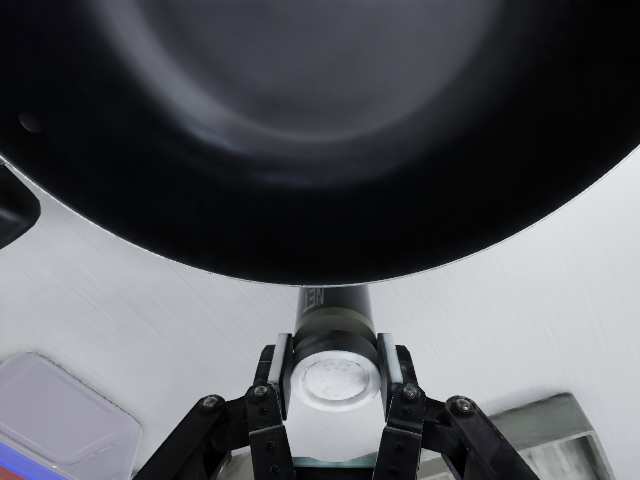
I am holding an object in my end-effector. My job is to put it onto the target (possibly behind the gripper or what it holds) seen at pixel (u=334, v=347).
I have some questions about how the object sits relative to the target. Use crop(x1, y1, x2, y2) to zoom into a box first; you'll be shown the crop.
crop(270, 260, 430, 420)
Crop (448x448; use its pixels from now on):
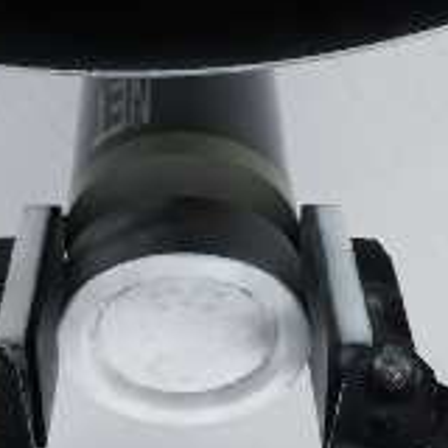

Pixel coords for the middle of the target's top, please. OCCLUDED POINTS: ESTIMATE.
(181, 243)

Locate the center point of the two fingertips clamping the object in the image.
(182, 239)

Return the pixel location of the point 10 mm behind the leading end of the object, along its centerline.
(182, 332)

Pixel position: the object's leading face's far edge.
(182, 361)

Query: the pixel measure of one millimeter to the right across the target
5.8

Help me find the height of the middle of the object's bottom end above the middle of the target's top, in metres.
0.0059 m

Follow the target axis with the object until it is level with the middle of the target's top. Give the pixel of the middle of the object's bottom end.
(181, 257)

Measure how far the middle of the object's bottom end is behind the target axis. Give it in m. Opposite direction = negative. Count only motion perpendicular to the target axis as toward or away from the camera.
0.0032

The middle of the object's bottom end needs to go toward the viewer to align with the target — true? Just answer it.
yes

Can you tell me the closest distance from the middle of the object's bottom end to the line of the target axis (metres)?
0.0032 m
